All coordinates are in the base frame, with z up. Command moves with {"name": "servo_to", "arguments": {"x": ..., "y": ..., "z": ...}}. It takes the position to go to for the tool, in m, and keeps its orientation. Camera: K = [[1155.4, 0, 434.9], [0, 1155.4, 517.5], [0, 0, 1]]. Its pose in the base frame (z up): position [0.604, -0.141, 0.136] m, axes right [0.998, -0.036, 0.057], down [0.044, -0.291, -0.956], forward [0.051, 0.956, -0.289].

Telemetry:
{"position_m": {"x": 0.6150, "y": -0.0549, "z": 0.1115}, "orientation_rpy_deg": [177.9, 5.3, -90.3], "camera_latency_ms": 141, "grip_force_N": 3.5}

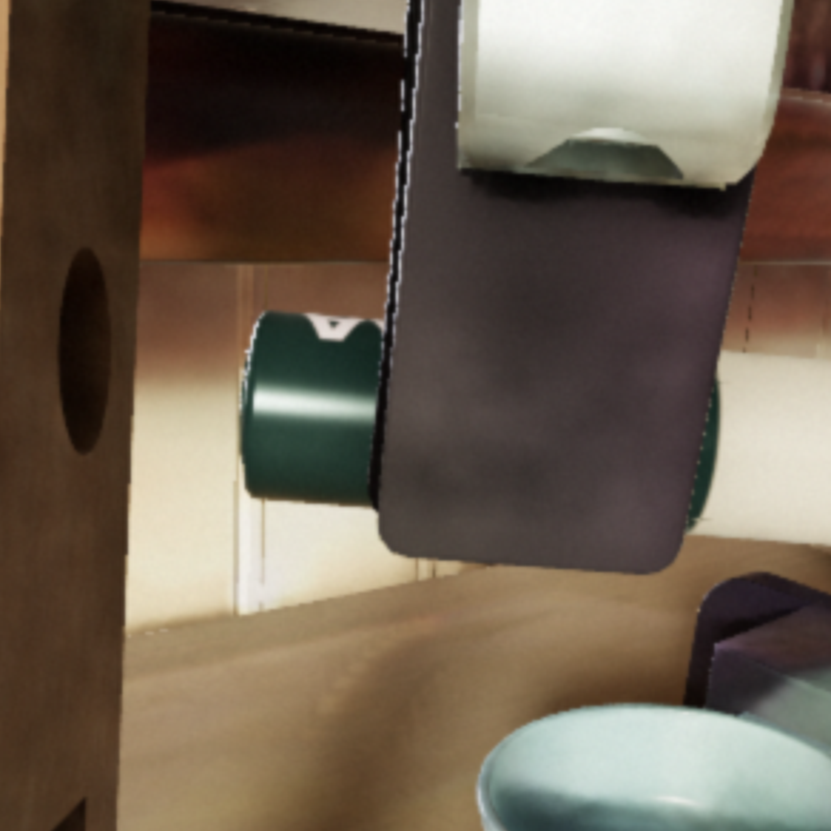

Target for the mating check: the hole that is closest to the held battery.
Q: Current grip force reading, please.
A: 3.5 N
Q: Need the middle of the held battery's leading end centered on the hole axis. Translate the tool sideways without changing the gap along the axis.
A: {"name": "servo_to", "arguments": {"x": 0.6150, "y": -0.0528, "z": 0.1144}}
